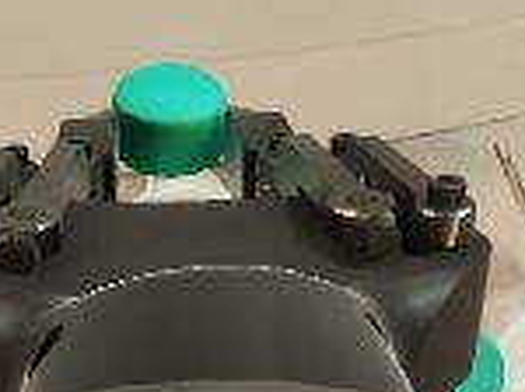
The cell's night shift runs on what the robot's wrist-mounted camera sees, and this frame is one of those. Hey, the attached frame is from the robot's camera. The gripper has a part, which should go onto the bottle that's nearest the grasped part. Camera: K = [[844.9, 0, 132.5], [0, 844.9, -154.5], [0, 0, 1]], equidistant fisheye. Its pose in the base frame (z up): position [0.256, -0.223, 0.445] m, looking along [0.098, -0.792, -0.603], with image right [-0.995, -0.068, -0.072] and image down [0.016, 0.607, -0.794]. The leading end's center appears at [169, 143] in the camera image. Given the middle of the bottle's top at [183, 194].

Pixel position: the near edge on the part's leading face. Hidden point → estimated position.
[172, 179]

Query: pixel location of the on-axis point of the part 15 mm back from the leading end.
[169, 99]

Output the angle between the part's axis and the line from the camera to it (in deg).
52°

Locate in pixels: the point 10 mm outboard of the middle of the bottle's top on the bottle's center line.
[182, 178]

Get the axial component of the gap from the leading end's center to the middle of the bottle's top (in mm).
37.0 mm

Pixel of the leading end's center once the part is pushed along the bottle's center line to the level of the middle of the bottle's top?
[173, 206]

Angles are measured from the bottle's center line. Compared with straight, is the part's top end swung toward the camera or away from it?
The top end is swung away from the camera.

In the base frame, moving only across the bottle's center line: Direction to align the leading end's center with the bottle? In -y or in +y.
-y

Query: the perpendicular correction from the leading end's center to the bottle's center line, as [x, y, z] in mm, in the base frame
[-2.8, -4.3, 0.0]

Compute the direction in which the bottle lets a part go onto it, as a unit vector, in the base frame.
[0.00, 0.00, -1.00]

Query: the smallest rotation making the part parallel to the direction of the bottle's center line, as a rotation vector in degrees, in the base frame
[-19, 2, 0]

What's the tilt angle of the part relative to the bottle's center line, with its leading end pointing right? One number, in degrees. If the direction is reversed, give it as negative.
-4

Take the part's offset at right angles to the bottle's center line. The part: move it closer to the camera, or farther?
Farther

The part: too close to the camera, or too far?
Too close
